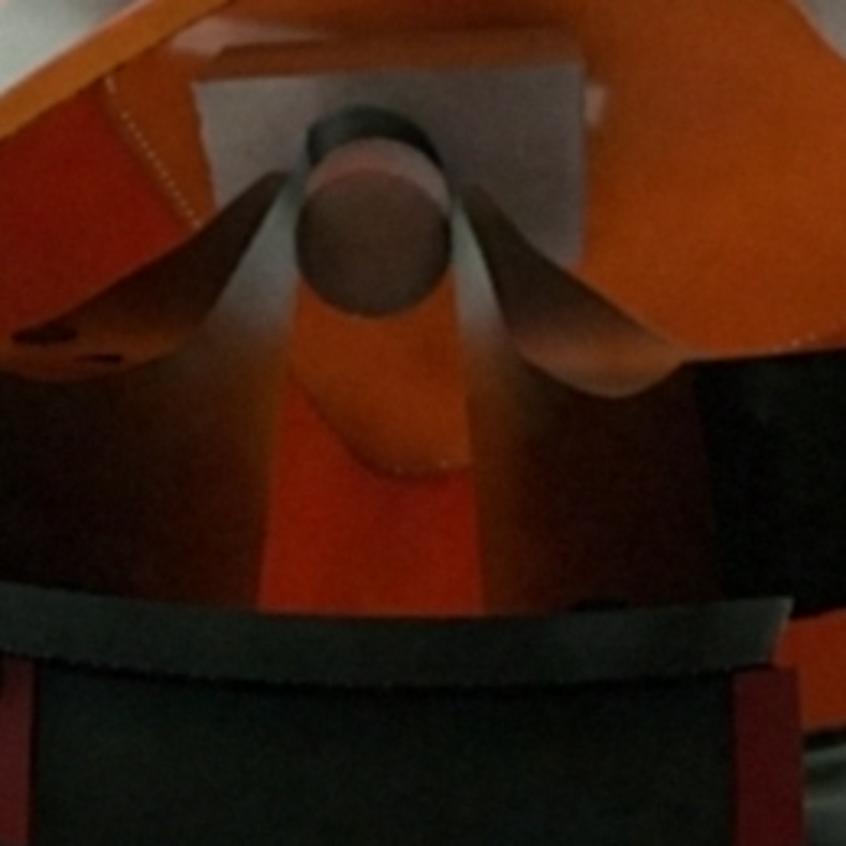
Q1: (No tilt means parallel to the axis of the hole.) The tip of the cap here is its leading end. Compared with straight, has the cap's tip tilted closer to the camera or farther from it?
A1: Farther from the camera.
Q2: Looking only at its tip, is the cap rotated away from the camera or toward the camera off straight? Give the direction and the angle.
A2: Away from the camera, 12.8°
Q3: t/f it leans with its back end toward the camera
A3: true
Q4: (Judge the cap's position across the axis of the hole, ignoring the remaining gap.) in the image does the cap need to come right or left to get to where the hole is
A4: left
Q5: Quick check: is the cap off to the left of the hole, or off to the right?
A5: It's off to the right.
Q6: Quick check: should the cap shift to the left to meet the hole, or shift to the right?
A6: It should shift to the left.
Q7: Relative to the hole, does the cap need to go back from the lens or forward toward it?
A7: Forward toward the lens, 4.1 mm.
